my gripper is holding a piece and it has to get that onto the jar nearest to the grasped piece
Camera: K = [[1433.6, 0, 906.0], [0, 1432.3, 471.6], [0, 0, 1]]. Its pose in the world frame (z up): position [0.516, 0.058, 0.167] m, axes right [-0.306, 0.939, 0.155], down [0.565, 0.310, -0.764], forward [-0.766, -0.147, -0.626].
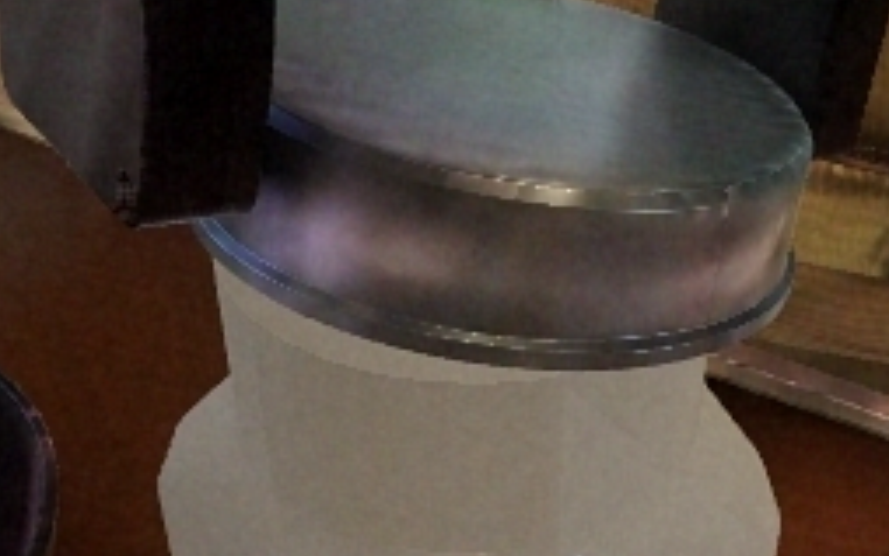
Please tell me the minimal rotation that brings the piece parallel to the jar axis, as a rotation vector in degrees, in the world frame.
[2, 8, 0]

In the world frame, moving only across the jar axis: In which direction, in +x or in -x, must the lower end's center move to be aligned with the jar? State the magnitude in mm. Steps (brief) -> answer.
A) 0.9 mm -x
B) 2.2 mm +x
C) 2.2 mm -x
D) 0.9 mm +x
Move right ≈ -2.4 mm, along [-0.52, 0.85, 0.00]
Move away from the camera ≈ 4.0 mm, along [-0.85, -0.52, 0.00]
x: -2.4 × -0.52 + 4.0 × -0.85 = -2.2 mm
Answer: C

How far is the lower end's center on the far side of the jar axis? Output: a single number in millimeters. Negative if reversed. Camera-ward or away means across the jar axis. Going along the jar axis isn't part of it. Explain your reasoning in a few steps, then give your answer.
Lower end at (506, 223), jar at (475, 238)
Gap along the axis ≈ 3.7 mm
Pushed straight on, it lands at (507, 266)
Its miss has a component of 27.4 px towards the camera
Scale that way ≈ 6.84 px/mm
Offset = 27.4 / 6.84 = 4.0 mm
Answer: -4.0

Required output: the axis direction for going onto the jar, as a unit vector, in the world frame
[0.00, 0.00, -1.00]

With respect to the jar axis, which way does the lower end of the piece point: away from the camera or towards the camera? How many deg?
6 degrees towards

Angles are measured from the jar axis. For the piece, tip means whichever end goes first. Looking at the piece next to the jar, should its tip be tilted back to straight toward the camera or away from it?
Its tip should be tilted back away from the camera.

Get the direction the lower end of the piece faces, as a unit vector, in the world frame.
[0.15, -0.04, -0.99]

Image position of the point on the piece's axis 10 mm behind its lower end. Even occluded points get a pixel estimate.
(519, 96)

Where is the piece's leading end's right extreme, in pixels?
(790, 256)

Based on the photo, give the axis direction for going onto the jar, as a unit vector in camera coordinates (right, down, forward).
[-0.15, 0.76, 0.63]

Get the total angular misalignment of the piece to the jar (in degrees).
9
